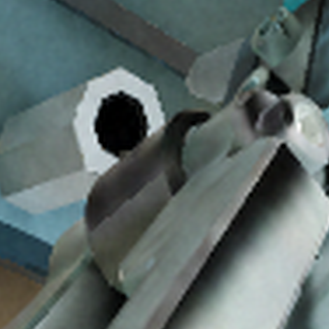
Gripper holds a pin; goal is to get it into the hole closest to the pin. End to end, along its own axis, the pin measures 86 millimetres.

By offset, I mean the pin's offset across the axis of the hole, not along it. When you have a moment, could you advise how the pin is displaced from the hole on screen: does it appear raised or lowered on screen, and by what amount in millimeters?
Raised, 2 mm

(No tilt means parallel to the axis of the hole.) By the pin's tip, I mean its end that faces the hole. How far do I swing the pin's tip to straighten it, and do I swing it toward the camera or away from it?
9°, toward the camera

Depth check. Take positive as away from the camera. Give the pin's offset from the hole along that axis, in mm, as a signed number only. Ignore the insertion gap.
+3
